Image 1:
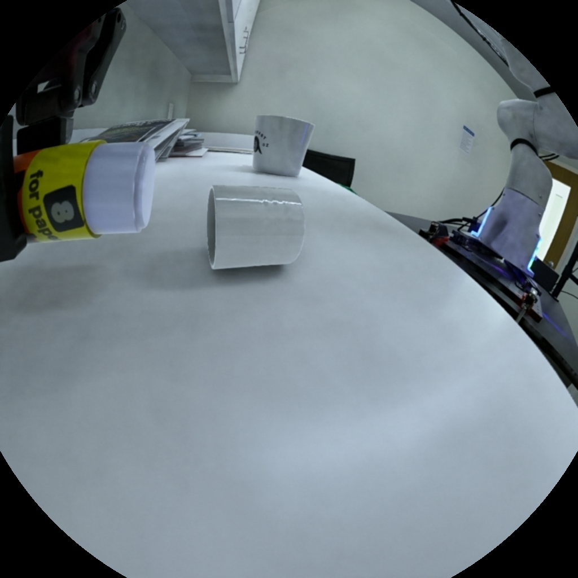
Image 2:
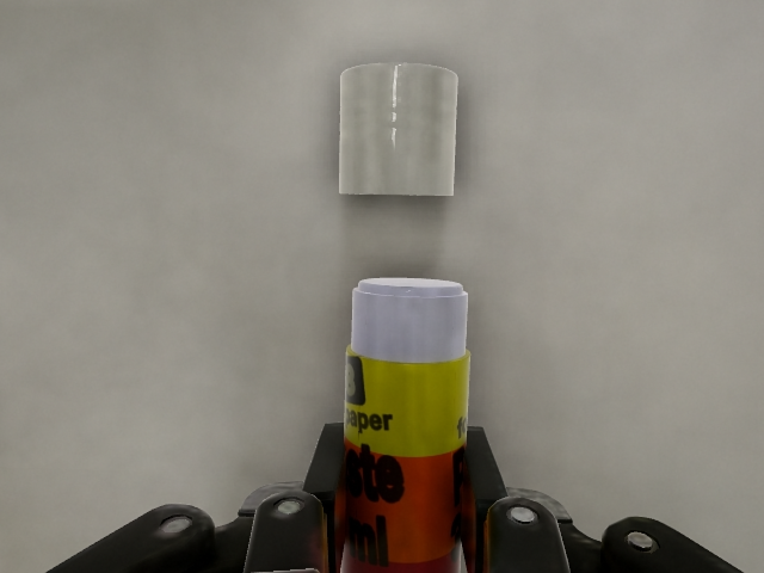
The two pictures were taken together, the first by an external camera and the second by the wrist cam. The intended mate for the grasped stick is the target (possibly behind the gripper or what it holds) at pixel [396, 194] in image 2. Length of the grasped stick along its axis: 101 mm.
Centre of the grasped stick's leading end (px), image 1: (149, 187)
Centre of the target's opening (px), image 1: (210, 227)
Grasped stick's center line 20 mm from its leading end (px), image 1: (88, 189)
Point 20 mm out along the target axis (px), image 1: (153, 231)
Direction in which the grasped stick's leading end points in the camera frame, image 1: [0.89, -0.03, 0.46]
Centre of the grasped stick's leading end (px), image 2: (410, 281)
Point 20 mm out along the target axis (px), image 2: (394, 271)
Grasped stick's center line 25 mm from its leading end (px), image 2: (406, 386)
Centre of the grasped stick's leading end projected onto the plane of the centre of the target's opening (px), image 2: (413, 195)
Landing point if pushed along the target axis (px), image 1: (214, 184)
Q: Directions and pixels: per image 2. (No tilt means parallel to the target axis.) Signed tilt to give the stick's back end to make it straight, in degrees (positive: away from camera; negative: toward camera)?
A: +4°
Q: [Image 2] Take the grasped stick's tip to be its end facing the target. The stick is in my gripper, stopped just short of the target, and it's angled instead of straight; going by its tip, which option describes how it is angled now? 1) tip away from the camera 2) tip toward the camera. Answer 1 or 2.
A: 1
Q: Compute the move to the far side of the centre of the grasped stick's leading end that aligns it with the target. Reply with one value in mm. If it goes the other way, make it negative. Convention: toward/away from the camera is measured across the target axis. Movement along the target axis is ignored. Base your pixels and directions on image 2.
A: 16
